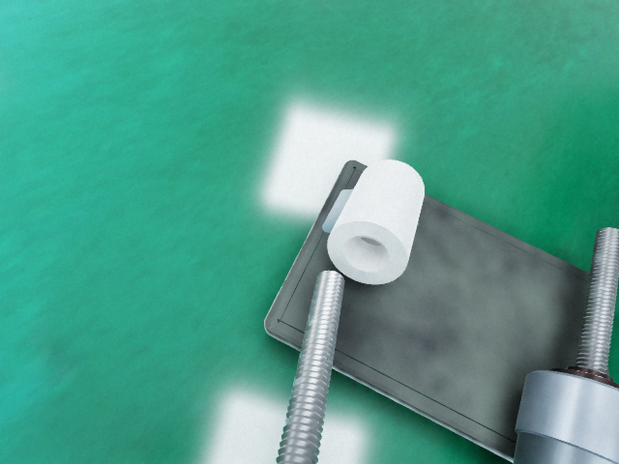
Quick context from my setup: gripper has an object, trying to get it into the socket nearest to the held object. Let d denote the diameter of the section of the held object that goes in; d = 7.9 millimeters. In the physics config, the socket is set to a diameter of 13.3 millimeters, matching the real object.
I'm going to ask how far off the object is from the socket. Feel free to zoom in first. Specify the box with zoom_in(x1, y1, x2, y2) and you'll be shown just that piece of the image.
zoom_in(290, 190, 470, 370)
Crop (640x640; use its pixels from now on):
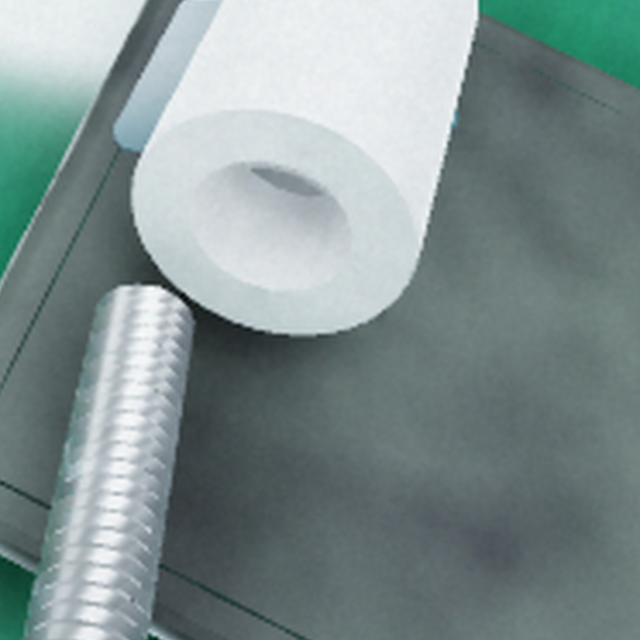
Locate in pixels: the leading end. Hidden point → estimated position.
(144, 320)
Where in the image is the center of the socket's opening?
(269, 228)
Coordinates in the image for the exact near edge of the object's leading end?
(157, 287)
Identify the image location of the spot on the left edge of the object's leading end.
(95, 306)
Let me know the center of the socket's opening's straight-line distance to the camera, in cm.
10.9 cm
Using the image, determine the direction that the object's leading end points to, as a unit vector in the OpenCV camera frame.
[0.18, -0.63, 0.75]
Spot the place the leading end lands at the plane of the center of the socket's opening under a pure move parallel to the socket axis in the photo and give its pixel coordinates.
(175, 251)
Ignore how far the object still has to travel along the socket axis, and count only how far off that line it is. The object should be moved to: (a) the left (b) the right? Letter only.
b
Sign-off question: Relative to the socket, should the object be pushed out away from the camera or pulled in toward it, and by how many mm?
In toward the camera, 6.6 mm
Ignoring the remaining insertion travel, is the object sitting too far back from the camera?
Yes.
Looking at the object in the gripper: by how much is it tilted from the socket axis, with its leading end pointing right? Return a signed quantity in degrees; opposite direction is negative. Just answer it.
-10
